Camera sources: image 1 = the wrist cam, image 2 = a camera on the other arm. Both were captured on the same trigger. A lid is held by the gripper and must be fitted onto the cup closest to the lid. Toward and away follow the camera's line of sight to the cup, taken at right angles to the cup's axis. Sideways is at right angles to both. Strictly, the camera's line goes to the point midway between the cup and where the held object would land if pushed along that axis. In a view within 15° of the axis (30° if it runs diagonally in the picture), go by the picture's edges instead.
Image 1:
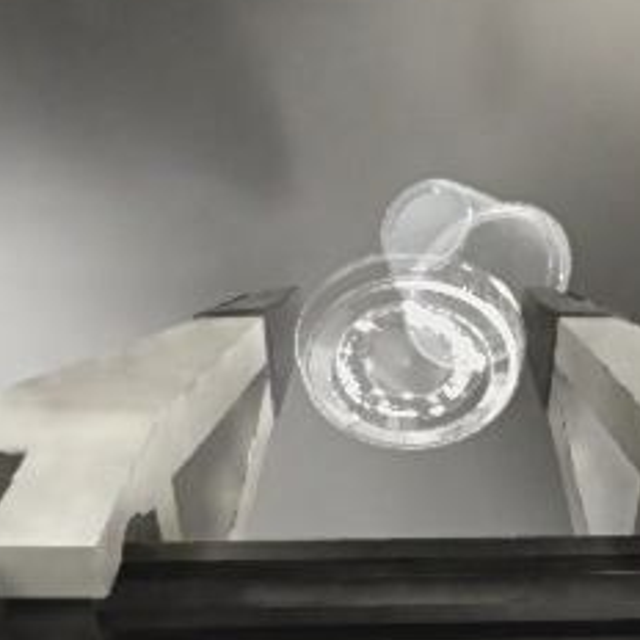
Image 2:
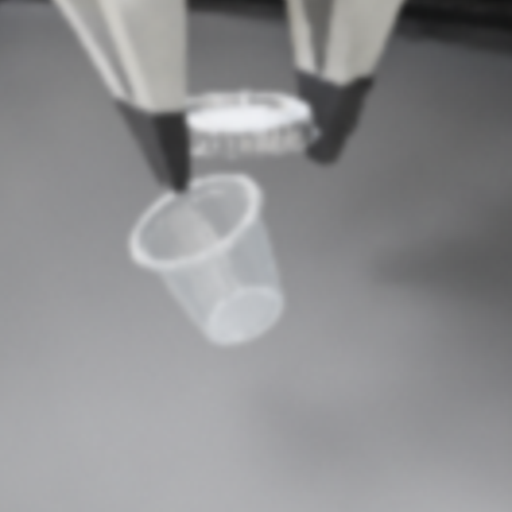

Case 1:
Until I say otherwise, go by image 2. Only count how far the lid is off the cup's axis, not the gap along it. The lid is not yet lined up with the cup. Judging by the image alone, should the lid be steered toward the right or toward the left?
Toward the left
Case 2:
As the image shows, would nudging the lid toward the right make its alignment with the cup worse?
Yes
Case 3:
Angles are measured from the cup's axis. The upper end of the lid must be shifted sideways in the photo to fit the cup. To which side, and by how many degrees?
Left, 22.5°
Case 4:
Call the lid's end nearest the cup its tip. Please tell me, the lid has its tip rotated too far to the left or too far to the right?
Too far to the left.
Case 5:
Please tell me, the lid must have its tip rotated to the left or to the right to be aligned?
To the right.
